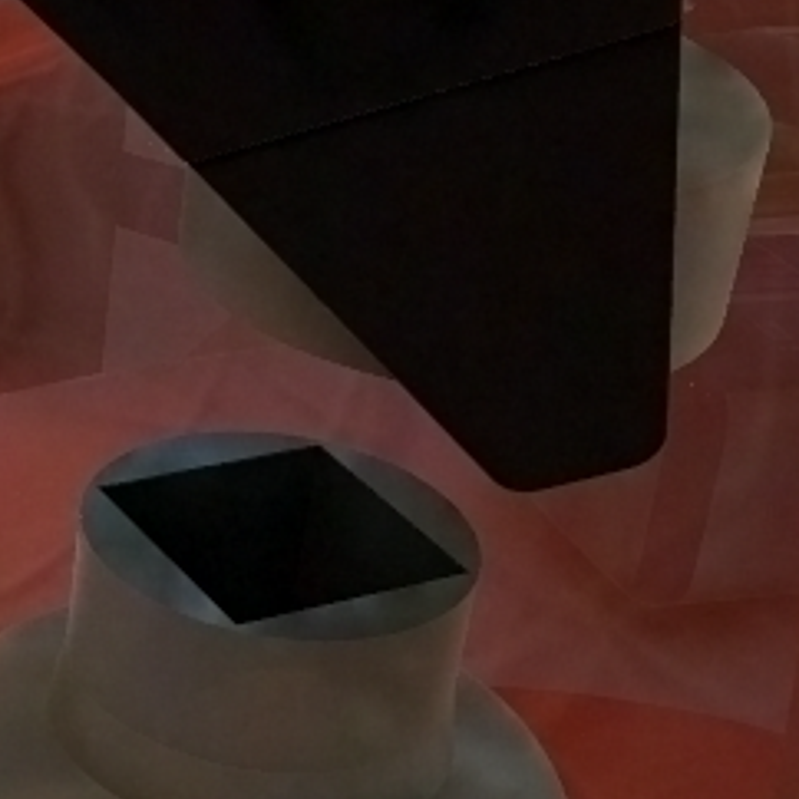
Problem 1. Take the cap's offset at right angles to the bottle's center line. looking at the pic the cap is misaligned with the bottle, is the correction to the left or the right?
to the left

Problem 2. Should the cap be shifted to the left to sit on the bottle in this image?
Yes
